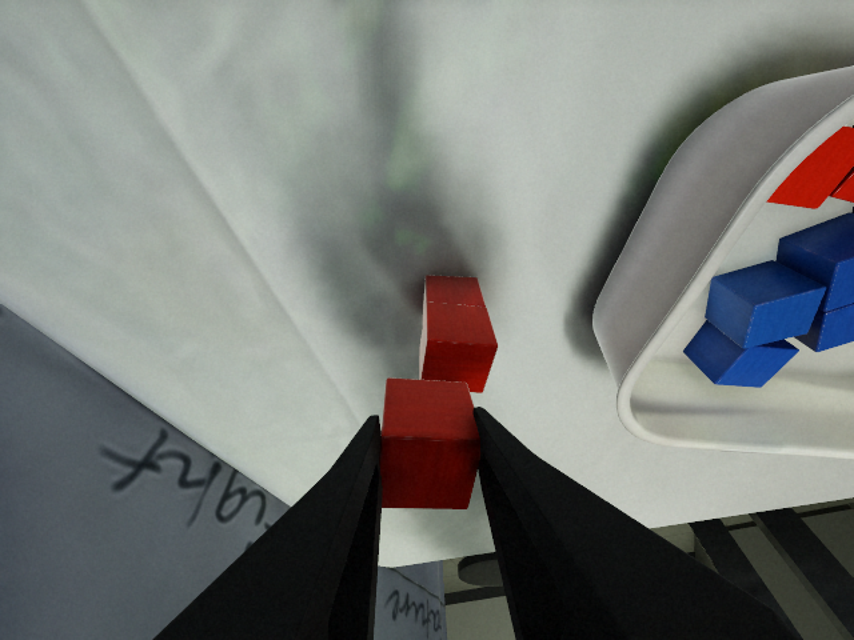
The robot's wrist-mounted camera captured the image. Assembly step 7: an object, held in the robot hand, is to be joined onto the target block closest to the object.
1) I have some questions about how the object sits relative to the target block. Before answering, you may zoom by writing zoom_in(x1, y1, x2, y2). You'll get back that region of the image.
zoom_in(280, 210, 570, 500)
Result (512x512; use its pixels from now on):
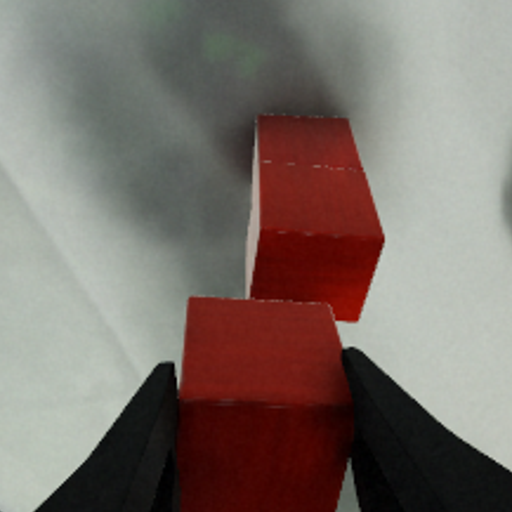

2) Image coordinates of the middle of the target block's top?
(313, 280)

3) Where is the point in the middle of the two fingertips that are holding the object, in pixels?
(259, 379)

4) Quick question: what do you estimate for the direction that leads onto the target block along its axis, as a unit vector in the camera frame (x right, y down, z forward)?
[-0.02, -0.59, 0.81]

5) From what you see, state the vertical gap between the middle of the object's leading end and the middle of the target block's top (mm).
22.8 mm

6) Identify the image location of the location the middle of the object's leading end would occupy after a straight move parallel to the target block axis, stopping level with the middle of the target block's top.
(251, 283)

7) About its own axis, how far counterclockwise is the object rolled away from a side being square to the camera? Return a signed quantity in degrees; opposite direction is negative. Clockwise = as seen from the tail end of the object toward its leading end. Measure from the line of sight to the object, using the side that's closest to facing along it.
-10

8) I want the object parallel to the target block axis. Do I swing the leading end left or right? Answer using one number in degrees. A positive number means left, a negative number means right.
-4

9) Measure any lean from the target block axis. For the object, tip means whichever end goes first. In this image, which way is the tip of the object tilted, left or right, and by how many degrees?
Left, 4 degrees

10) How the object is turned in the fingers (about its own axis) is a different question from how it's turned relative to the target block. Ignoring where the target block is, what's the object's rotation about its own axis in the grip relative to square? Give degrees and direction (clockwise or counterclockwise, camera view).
9° clockwise

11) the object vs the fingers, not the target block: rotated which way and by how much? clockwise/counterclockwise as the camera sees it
clockwise, 9°

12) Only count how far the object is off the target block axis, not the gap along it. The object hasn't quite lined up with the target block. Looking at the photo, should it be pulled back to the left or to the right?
It should be pulled back to the right.

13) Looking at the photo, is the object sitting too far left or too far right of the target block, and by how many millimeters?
Too far left, 16.0 mm

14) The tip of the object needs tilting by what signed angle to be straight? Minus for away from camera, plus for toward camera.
+12°

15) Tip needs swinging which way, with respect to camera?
Toward the camera.
